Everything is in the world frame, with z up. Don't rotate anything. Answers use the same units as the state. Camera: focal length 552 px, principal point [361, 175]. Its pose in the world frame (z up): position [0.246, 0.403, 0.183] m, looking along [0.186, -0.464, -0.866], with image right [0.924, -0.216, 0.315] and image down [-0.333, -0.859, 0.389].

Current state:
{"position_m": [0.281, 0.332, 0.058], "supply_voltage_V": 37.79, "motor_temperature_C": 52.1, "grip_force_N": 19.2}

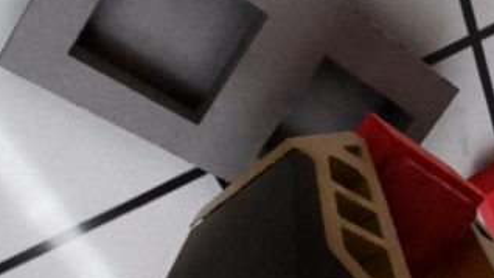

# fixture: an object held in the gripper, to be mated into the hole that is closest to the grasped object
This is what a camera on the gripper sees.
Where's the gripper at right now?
[0.281, 0.332, 0.058]

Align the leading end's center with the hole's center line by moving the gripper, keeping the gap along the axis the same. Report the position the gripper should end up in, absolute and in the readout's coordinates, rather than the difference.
[0.279, 0.338, 0.058]

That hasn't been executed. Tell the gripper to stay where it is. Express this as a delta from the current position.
[0.000, 0.000, 0.000]

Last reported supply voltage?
37.79 V
